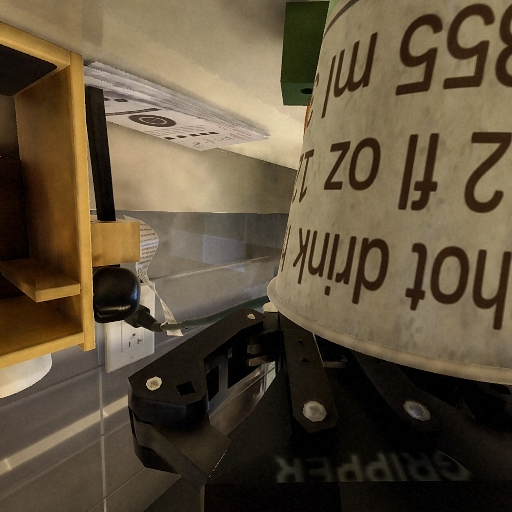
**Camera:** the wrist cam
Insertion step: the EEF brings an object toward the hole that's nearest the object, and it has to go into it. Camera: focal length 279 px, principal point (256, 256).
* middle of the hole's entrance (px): (307, 91)
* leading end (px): (312, 96)
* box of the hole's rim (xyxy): [300, 88, 314, 94]
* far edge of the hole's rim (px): (307, 94)
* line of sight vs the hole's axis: 70 degrees
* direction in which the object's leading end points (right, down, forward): [0.04, -0.96, -0.29]
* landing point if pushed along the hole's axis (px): (313, 92)
